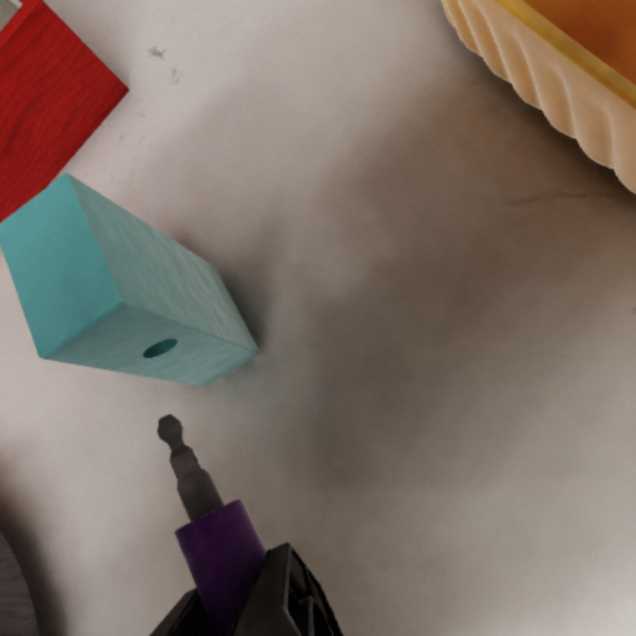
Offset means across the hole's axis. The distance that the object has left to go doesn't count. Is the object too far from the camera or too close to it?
Too close to the camera, by 8 mm.
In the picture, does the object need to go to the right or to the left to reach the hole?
It needs to go to the right.
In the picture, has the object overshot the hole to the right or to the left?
It has overshot to the left.
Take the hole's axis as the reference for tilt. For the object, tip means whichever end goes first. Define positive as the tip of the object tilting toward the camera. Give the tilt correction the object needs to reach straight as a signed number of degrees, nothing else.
-3
